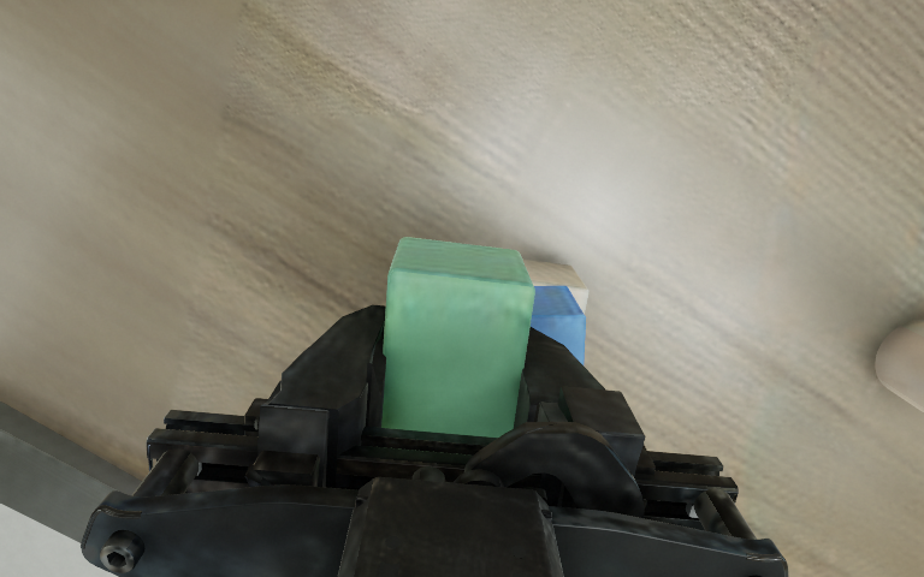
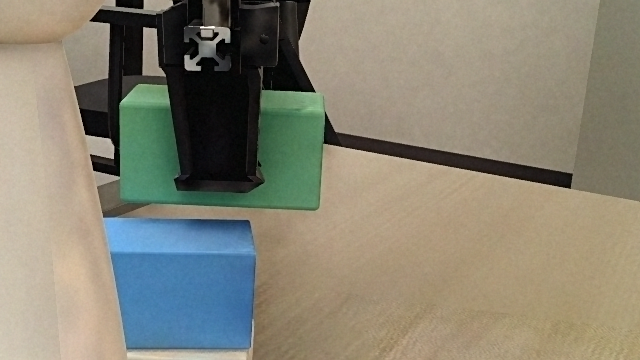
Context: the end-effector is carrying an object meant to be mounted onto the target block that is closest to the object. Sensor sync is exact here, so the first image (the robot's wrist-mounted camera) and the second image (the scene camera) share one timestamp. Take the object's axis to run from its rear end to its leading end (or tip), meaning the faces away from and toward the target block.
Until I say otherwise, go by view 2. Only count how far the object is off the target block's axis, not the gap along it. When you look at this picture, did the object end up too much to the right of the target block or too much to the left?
right
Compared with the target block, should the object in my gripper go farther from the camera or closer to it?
It should go closer to the camera.
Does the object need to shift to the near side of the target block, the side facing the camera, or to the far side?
near
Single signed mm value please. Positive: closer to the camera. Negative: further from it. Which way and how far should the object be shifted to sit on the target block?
22.3
